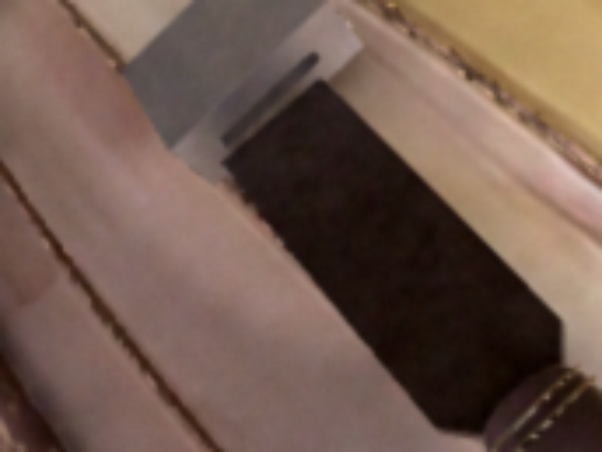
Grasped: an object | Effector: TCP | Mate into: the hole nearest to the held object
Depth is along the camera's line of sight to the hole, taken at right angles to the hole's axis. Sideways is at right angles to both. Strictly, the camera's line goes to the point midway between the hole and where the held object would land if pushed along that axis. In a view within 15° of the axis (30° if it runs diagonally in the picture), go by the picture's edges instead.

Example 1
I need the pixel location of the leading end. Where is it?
(270, 120)
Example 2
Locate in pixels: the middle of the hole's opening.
(269, 99)
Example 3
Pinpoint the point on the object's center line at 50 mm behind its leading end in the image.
(360, 221)
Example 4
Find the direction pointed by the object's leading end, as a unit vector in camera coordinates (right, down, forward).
[-0.49, -0.47, 0.73]
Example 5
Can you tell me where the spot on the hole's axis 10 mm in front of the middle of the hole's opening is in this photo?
(284, 117)
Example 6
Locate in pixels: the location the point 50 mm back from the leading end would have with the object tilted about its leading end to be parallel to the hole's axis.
(358, 224)
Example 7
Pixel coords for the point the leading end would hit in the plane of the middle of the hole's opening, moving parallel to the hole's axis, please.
(264, 113)
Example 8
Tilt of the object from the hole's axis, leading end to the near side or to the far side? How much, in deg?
0°
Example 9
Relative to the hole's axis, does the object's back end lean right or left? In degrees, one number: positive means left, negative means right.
-1
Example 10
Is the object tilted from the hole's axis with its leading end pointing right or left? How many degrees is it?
left, 1°
